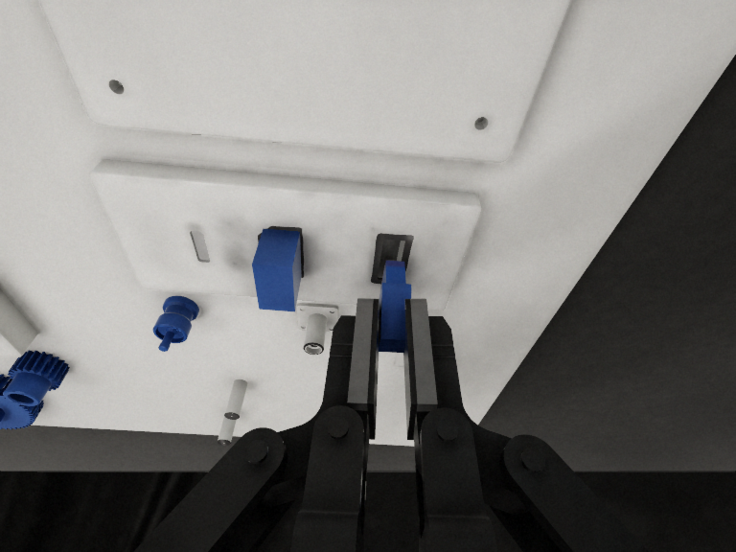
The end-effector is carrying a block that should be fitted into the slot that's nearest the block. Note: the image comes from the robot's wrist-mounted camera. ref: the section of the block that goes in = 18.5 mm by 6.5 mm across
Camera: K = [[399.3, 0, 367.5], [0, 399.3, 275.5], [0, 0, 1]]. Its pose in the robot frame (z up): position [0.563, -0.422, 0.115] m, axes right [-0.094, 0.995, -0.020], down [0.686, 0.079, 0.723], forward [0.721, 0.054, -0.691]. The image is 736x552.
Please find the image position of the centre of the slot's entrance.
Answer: [390, 261]
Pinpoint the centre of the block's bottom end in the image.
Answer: [391, 276]
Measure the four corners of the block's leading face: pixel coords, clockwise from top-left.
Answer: [385, 260], [404, 261], [397, 290], [380, 289]
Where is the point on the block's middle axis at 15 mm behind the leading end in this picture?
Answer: [392, 313]
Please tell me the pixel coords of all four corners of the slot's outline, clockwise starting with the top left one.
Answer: [383, 238], [406, 240], [397, 281], [376, 279]
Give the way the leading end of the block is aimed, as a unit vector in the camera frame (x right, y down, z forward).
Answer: [0.02, -0.83, 0.56]
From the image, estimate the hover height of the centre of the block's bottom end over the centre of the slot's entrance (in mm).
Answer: 1.7 mm
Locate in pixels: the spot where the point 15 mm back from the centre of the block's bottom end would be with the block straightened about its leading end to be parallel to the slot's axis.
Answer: [392, 309]
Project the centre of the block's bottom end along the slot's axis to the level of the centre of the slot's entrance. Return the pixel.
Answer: [391, 272]
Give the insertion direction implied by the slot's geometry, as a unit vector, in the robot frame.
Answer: [0.00, 0.00, -1.00]
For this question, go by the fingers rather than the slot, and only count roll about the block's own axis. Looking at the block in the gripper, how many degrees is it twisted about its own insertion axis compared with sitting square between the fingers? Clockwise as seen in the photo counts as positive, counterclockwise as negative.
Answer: 6°
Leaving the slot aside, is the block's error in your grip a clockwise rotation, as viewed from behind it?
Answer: Yes
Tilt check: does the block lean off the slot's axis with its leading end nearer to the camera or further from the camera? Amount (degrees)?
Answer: nearer, 10 degrees
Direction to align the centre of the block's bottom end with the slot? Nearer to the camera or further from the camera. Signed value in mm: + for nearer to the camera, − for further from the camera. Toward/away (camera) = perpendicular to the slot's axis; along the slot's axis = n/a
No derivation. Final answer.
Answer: 5.8
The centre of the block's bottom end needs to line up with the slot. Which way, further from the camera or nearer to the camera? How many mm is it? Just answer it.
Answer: nearer, 5.8 mm
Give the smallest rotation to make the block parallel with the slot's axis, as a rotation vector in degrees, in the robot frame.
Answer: [1, -10, 0]
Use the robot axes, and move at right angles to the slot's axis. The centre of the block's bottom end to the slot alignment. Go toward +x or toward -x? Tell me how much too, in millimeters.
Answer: -x, 5.7 mm
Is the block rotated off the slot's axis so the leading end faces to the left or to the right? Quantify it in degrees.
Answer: right, 1 degree
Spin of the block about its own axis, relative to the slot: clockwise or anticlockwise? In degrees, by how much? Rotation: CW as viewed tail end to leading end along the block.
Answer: anticlockwise, 1 degree
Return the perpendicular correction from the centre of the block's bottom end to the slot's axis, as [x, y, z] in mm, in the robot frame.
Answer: [-5.7, -1.1, 0.0]
